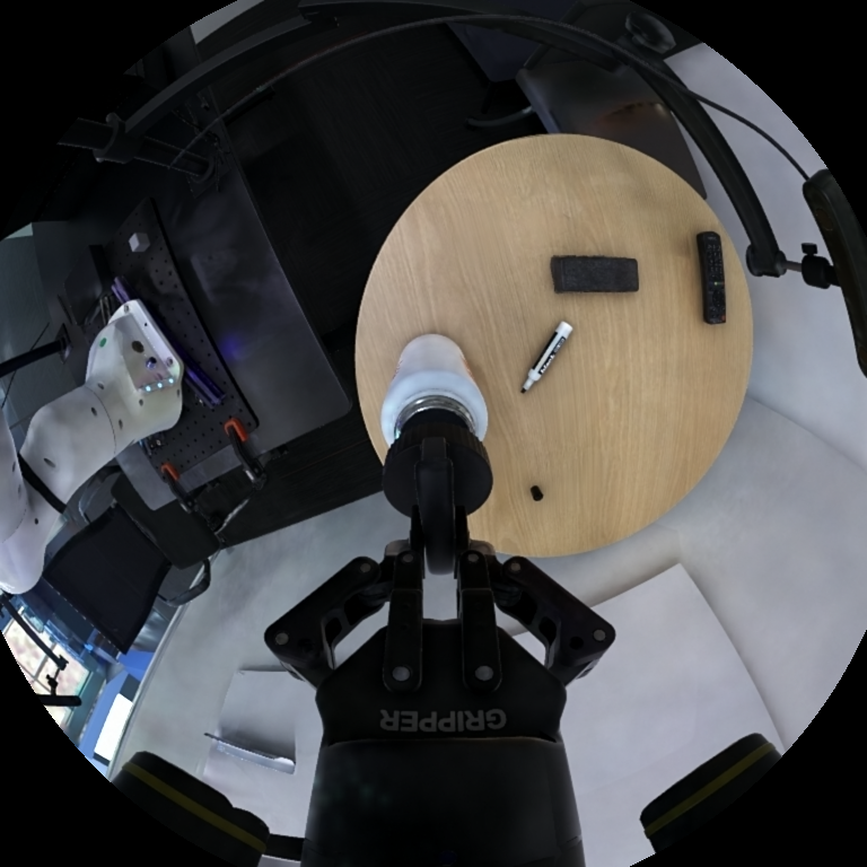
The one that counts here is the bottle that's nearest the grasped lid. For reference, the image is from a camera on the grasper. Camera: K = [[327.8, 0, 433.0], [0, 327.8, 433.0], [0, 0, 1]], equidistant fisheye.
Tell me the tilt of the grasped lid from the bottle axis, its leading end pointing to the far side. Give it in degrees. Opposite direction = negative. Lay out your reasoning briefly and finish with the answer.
If it were straight, the grasped lid would be seen about 32° from end-on
It's seen about 39° from end-on
Its tail end leans 39 - 32 = 7° to the far side, so its leading end points to the near side
So: -7
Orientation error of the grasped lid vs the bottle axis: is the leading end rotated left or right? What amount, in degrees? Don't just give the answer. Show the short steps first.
Leading end at (437, 465)
50 mm back along its center line: (438, 523)
If it were straight, that would be at (439, 514)
The difference has a component of 1.2 px left
At about 1.88 px/mm, that's 1.2 / 1.88 = 0.6 mm
Its tail end leans asin(0.6 / 50) = 1° that way, so its leading end points right
So: Right, 1°
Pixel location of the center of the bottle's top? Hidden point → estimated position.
(435, 442)
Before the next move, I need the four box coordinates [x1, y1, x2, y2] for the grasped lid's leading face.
[385, 421, 488, 501]
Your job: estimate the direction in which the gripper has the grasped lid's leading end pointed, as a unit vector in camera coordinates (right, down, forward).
[-0.01, -0.55, 0.83]
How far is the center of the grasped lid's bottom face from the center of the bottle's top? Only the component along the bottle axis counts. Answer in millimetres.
30.8 mm
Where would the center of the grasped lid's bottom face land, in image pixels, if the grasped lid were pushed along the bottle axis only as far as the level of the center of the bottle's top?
(435, 443)
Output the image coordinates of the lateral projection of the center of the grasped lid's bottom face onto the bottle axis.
(436, 464)
